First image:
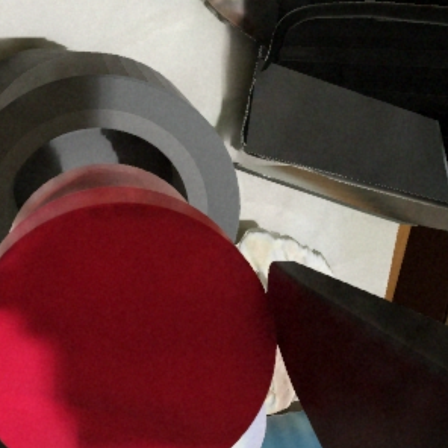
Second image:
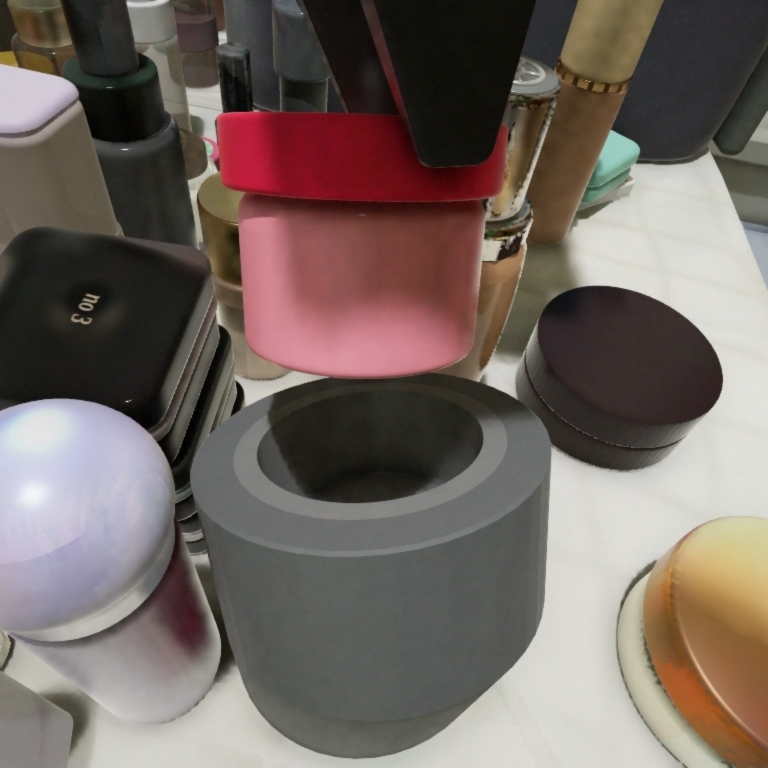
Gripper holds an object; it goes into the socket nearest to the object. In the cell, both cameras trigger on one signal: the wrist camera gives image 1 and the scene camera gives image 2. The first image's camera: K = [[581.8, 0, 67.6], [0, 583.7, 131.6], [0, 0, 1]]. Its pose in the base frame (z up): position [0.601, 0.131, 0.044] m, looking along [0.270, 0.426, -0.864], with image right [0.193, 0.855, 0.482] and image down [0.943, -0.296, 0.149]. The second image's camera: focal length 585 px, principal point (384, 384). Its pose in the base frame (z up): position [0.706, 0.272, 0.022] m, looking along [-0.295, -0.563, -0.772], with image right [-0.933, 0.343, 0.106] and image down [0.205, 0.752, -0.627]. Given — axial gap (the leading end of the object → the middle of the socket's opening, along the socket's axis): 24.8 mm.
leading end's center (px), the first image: (105, 258)
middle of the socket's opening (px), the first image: (97, 217)
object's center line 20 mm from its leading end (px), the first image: (111, 294)
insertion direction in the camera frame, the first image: [-0.01, -0.27, 0.96]
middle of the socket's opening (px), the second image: (370, 436)
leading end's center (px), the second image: (360, 339)
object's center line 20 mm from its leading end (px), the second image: (362, 246)
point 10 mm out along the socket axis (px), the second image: (366, 398)
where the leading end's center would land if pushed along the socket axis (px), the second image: (370, 438)
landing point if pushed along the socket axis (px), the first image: (99, 217)
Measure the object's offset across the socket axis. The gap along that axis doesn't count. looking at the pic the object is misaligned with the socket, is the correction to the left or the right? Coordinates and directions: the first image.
to the left
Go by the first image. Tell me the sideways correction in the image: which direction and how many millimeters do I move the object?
Left, 0.7 mm
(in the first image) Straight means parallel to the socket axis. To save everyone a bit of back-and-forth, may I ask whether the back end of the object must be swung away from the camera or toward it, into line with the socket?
Away
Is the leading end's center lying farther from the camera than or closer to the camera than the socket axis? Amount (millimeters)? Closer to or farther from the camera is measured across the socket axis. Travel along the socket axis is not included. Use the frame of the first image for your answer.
0.2 mm farther
